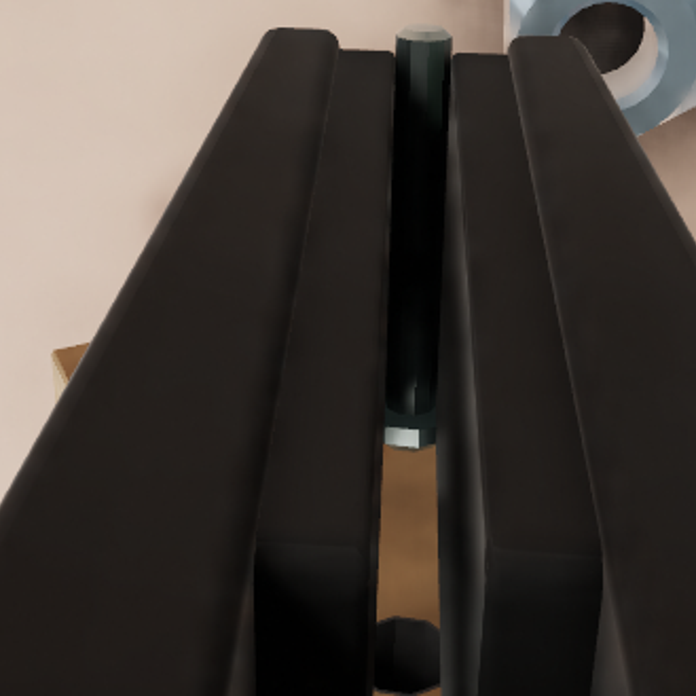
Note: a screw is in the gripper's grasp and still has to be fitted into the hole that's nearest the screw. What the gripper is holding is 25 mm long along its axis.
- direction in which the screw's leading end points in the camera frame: [-0.03, 0.95, 0.32]
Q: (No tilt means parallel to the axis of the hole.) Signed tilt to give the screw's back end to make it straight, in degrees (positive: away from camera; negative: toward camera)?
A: -4.6°
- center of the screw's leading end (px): (408, 440)
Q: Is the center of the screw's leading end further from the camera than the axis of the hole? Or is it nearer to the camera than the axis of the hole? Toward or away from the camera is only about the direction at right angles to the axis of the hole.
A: nearer
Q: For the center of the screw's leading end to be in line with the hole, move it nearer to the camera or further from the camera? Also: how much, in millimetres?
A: further, 3.8 mm
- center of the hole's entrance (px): (402, 655)
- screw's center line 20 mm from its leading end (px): (420, 114)
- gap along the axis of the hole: 20.0 mm
